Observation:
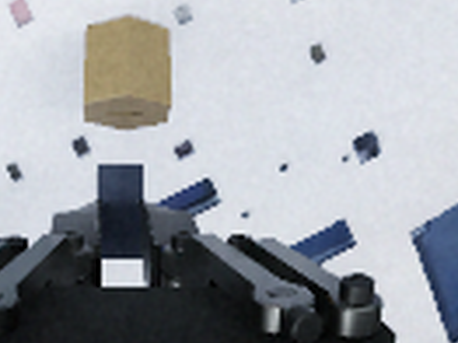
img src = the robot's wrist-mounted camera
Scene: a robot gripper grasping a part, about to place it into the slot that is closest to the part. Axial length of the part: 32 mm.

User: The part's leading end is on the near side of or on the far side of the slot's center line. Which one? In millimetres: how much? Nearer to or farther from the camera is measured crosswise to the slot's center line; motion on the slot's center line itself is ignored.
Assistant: Can't tell exactly from this view: somewhere between 5.0 mm to the near side and 8.0 mm to the far side. A closer look or another angle would help.

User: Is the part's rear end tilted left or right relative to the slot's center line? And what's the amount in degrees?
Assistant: 0°

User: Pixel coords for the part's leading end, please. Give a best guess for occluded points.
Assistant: (120,163)

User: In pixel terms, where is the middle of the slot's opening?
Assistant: (126,114)

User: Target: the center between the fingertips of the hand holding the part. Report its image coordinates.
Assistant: (119,208)

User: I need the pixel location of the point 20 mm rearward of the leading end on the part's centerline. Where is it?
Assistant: (119,223)

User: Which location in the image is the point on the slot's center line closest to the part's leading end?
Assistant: (126,161)

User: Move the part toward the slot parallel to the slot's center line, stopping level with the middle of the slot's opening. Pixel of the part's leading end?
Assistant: (120,115)
